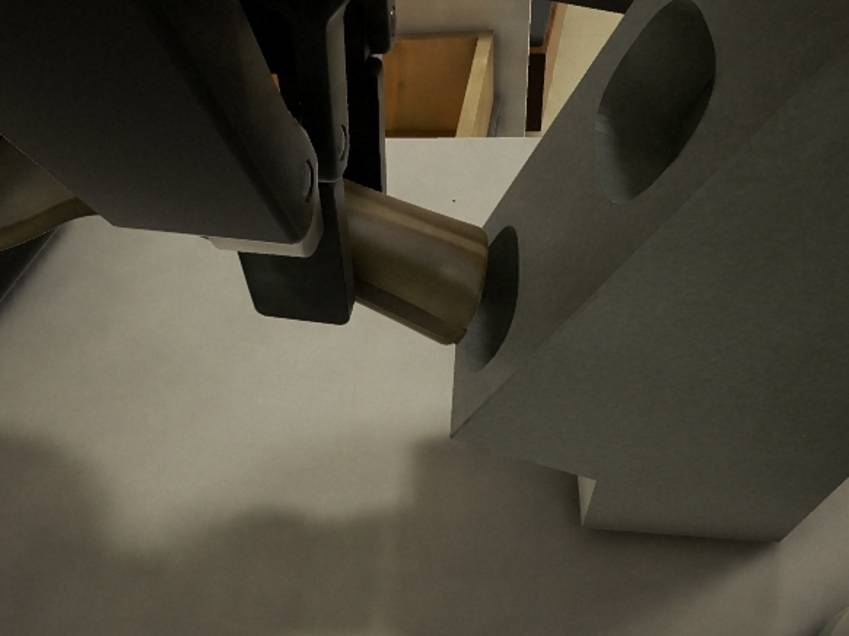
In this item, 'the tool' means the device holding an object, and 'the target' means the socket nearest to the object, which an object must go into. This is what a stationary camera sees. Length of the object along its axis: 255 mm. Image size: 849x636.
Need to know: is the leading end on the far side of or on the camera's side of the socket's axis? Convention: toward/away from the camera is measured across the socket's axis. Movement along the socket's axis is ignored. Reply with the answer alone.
Far side
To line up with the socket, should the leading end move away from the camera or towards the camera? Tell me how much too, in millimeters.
4 mm towards
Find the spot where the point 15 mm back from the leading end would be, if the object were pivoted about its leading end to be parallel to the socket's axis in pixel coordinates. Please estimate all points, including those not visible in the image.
[413, 269]
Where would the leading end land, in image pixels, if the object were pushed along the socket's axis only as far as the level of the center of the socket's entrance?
[485, 294]
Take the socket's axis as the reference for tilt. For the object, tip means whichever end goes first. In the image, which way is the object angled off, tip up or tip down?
Tip down
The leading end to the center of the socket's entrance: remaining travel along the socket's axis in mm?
4 mm
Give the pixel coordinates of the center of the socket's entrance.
[490, 297]
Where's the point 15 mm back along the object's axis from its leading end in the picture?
[414, 265]
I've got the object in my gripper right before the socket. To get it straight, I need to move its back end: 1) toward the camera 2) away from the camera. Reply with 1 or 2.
1
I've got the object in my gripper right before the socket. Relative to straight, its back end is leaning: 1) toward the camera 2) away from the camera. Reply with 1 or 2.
2
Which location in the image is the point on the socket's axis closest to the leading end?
[474, 292]
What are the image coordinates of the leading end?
[470, 289]
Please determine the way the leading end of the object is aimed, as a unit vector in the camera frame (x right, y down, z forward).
[0.92, 0.35, 0.18]
